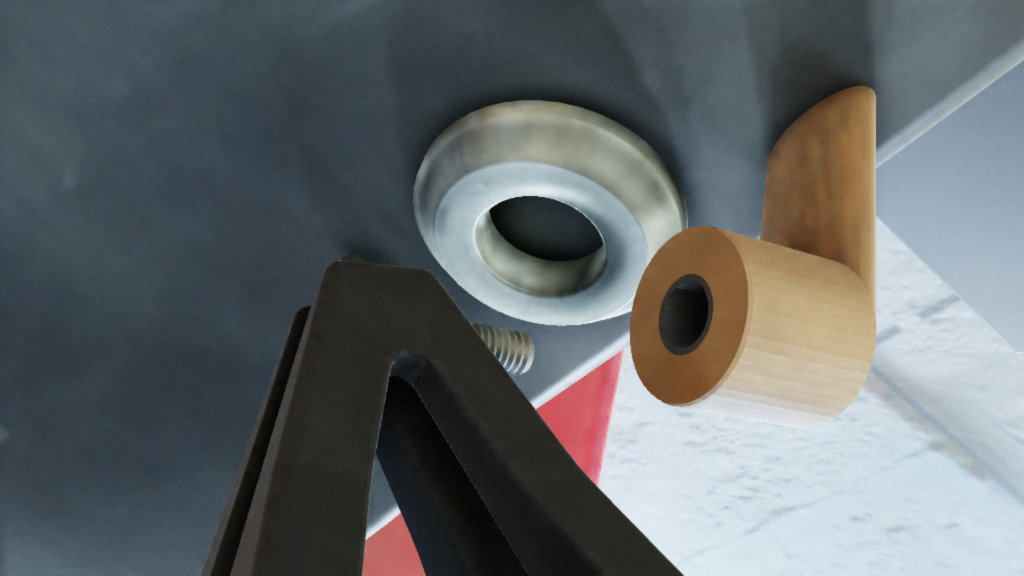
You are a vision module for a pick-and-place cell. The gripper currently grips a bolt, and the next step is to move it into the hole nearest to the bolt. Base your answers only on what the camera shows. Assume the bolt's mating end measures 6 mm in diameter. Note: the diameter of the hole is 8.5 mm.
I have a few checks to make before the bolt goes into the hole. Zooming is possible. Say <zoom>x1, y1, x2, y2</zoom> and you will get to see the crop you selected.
<zoom>440, 236, 780, 576</zoom>
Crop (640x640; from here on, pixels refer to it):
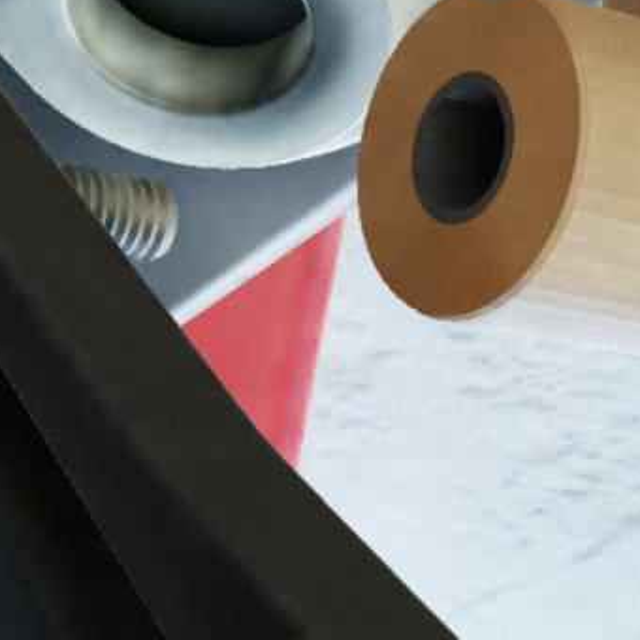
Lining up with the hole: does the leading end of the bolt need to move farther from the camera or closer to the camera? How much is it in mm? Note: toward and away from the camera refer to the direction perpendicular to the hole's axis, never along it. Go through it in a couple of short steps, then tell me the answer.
Leading end at [161, 223], hole at [461, 147]
Gap along the axis ≈ 8.3 mm
Pushed straight in, it lands at [255, 241]
Its miss has a component of 182.5 px farther from the camera
Scale that way ≈ 8.47 px/mm
Offset = 182.5 / 8.47 = 21.5 mm
So: Closer, 21.5 mm
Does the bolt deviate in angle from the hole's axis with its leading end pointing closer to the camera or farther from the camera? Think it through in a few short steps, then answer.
Leading end at [161, 223]
10 mm back along its center line: [37, 201]
If it were straight, that would be at [42, 201]
The difference has a component of 5.4 px farther from the camera
At about 6.71 px/mm, that's 5.4 / 6.71 = 0.8 mm
Its rear end leans asin(0.8 / 10) = 5° that way, so its leading end points closer to the camera
So: Closer
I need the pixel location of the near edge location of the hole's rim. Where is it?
[503, 154]
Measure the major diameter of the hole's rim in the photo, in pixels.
131 px
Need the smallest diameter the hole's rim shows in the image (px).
83 px
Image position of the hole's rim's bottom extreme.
[448, 211]
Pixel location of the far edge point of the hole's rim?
[421, 141]
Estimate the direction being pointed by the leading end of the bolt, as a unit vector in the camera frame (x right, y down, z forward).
[0.88, 0.19, 0.43]
